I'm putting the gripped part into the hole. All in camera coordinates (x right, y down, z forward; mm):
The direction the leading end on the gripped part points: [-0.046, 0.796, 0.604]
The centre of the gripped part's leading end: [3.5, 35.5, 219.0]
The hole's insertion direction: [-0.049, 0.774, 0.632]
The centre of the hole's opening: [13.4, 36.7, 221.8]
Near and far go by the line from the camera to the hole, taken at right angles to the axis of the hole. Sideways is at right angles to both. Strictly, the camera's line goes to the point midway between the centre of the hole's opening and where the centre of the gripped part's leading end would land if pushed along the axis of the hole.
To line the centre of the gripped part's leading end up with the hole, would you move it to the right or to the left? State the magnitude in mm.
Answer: 10 mm right

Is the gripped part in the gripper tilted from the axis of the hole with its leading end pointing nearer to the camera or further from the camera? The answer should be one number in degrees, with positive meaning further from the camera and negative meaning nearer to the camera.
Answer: -2.0

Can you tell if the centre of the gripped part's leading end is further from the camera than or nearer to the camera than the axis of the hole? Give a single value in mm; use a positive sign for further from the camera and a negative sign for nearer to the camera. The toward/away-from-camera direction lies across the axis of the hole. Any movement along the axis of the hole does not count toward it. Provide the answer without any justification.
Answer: -3

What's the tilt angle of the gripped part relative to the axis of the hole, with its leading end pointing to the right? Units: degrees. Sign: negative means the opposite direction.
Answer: 0.4
